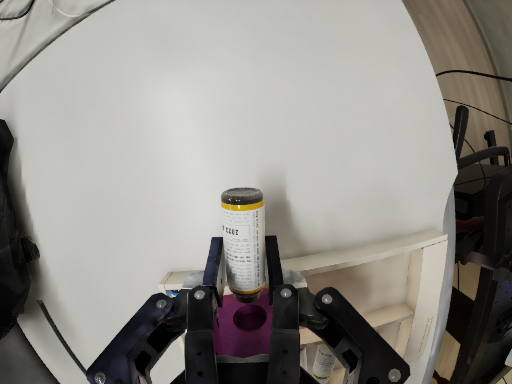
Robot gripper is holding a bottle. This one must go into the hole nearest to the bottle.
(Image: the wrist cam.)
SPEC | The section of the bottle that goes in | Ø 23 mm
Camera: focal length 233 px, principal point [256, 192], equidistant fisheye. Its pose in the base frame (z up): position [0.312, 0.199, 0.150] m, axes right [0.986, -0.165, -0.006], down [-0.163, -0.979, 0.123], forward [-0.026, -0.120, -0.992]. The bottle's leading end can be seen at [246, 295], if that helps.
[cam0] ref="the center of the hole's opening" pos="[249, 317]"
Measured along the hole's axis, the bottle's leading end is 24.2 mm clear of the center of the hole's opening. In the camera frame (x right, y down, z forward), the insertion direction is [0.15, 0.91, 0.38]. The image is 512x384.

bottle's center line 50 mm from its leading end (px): [243, 225]
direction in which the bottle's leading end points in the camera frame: [0.02, 0.97, 0.25]
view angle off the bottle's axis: 50 degrees
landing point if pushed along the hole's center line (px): [252, 316]
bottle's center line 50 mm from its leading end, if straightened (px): [231, 232]

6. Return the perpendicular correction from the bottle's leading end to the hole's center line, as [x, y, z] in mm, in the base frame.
[-2.2, 0.0, 0.2]

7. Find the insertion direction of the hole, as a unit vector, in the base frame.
[-0.01, -0.96, -0.27]

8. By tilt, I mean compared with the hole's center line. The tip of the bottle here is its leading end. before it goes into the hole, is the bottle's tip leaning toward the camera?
yes

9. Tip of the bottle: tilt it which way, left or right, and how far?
9° to the right

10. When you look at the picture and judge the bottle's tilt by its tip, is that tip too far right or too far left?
The tip is too far left.

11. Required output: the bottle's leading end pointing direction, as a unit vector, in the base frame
[-0.14, -0.98, -0.13]
